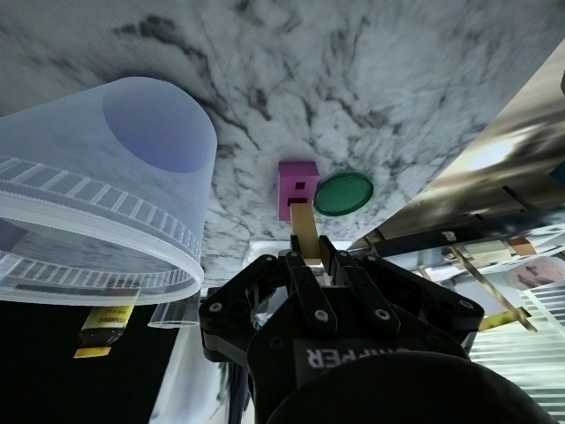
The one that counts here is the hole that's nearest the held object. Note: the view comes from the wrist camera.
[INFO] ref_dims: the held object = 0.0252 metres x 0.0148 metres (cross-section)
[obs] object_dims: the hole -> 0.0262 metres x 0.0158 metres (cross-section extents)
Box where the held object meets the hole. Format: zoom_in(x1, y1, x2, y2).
zoom_in(230, 160, 360, 290)
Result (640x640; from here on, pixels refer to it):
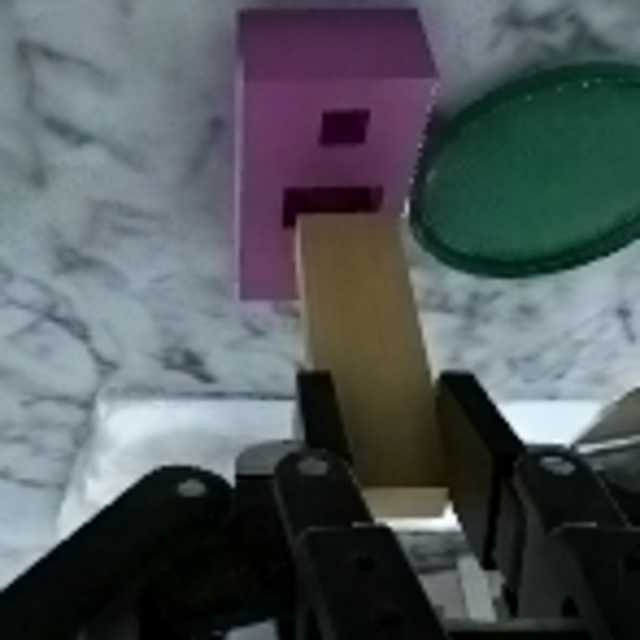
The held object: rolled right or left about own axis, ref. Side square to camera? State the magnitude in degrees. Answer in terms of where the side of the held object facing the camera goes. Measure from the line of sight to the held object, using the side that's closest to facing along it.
right, 11 degrees
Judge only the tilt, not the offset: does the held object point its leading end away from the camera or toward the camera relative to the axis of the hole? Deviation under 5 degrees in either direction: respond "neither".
neither
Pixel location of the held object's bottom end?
(344, 232)
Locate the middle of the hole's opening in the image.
(332, 207)
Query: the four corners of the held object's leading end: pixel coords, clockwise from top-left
(296, 213), (396, 210), (388, 249), (294, 252)
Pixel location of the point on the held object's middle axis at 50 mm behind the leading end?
(370, 399)
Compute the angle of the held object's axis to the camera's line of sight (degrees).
47 degrees
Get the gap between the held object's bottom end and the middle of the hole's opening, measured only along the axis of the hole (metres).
0.0082 m
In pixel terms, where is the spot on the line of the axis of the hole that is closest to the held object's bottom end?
(336, 231)
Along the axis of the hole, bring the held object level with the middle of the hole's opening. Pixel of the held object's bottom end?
(339, 208)
